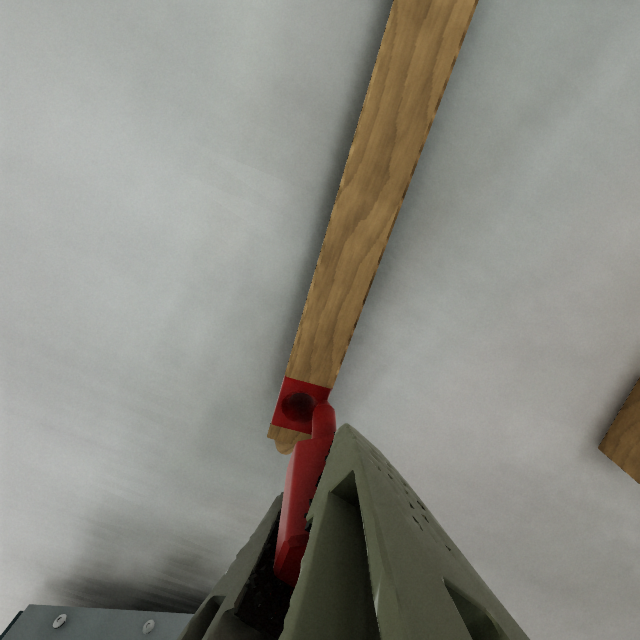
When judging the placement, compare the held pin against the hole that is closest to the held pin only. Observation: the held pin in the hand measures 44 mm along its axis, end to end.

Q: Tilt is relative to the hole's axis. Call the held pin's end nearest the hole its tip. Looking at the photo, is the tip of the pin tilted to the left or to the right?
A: To the left.
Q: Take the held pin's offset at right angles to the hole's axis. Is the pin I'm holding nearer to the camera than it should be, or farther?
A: It's nearer than it should be.
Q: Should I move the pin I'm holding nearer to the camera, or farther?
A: I should move it farther.
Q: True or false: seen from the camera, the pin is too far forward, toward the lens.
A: True
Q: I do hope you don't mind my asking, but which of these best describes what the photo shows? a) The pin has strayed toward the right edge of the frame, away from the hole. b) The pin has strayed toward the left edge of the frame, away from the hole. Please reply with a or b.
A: a
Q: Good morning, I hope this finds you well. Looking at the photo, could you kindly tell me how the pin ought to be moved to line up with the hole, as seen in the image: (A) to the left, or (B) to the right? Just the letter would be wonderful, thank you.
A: A
